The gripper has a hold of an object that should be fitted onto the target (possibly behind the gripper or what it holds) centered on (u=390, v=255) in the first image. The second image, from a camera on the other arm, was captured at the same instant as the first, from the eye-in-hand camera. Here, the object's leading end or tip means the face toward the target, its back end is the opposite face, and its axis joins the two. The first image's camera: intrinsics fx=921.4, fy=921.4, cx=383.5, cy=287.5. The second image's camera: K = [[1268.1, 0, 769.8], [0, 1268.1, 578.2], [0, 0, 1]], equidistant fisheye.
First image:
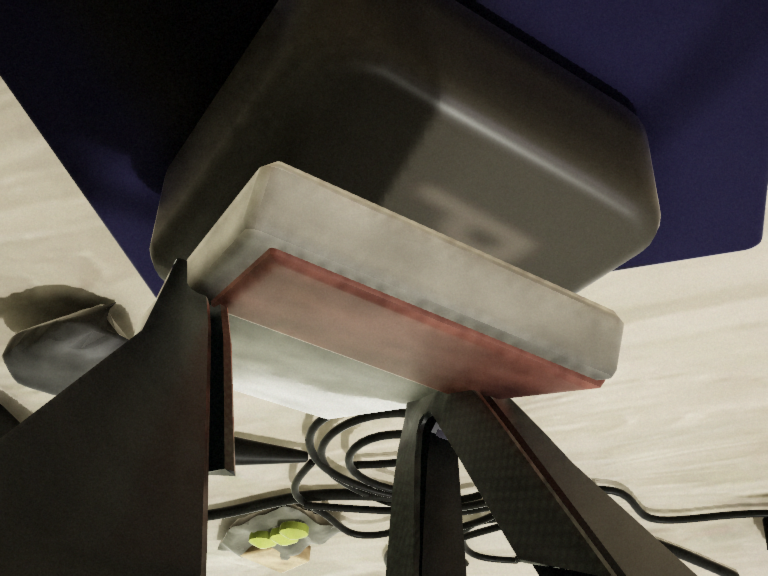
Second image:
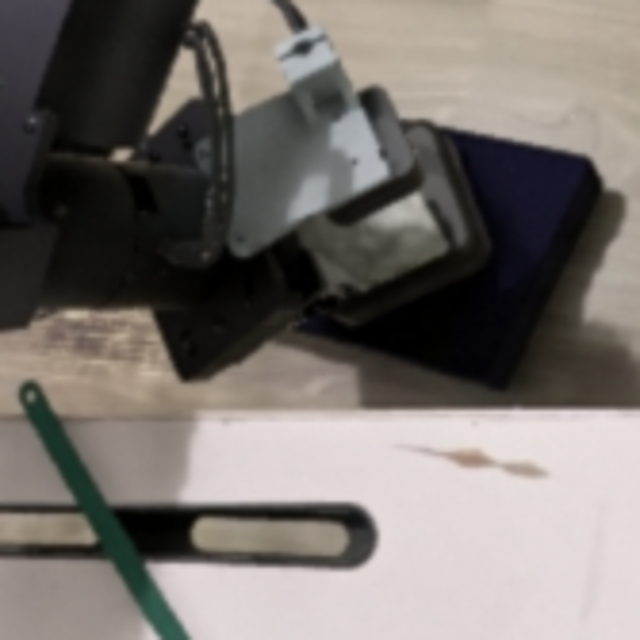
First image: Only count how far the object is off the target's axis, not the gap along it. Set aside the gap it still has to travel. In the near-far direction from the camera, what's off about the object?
It's too near the camera.
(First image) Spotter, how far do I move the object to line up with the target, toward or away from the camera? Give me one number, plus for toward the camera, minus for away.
-27.7 mm
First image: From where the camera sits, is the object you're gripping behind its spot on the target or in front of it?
In front
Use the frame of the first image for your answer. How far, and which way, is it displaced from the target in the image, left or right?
9.4 mm left
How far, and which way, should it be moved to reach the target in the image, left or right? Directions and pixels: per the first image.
9.4 mm right
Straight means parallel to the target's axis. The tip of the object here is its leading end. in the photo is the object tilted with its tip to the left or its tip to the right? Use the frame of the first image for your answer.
right
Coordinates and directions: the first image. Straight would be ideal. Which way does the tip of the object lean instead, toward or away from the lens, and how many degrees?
Toward the lens, 17°
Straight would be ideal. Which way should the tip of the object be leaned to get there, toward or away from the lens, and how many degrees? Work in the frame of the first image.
Away from the lens, 17°
